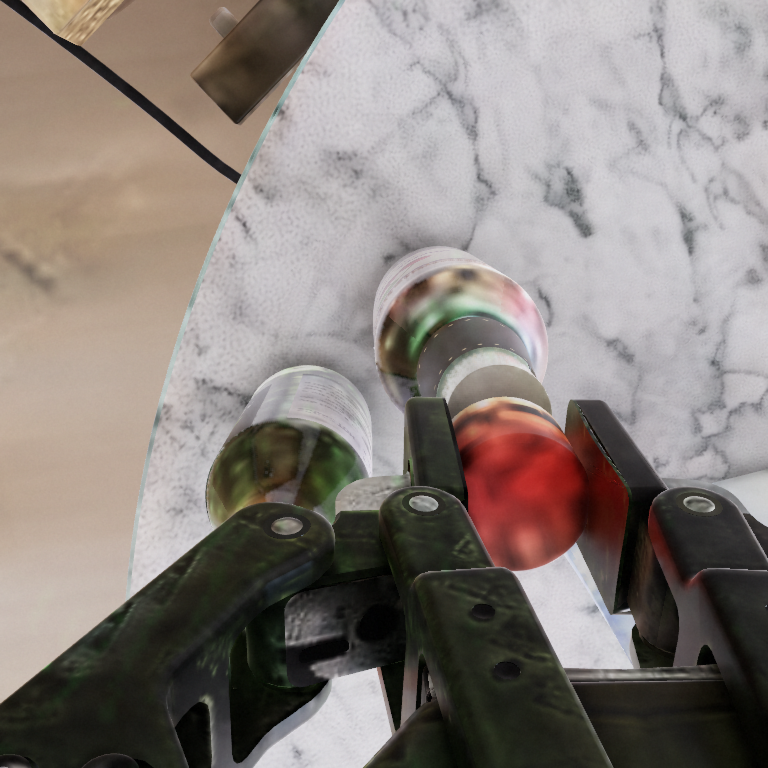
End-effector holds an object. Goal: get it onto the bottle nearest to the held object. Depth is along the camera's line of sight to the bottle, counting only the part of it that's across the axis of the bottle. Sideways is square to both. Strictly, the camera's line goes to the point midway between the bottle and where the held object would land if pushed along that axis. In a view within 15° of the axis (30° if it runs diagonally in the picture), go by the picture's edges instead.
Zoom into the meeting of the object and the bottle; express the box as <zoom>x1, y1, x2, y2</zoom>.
<zoom>340, 330, 620, 610</zoom>
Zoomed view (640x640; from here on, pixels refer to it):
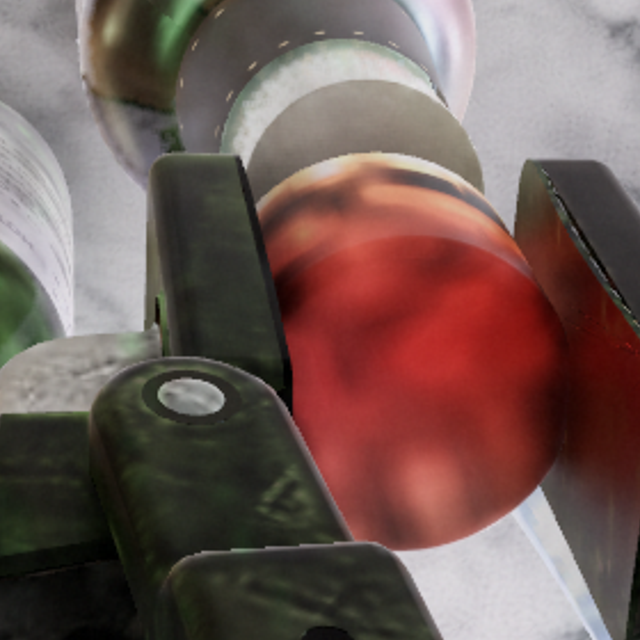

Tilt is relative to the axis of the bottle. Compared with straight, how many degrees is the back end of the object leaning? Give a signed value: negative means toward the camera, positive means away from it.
+4°

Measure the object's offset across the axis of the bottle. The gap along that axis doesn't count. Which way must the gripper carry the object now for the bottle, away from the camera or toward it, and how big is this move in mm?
Toward the camera, 4 mm.

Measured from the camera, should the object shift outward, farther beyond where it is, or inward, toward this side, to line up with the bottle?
Inward

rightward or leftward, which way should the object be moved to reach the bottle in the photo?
rightward

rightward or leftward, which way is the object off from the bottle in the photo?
leftward

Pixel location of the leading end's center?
[368, 298]

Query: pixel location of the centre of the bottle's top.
[363, 199]

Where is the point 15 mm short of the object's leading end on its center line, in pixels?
[401, 369]

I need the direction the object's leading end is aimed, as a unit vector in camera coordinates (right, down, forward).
[-0.04, -0.27, 0.96]

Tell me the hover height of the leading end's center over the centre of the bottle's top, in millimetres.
13 mm

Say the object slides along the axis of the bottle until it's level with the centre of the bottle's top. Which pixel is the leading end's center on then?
[347, 255]
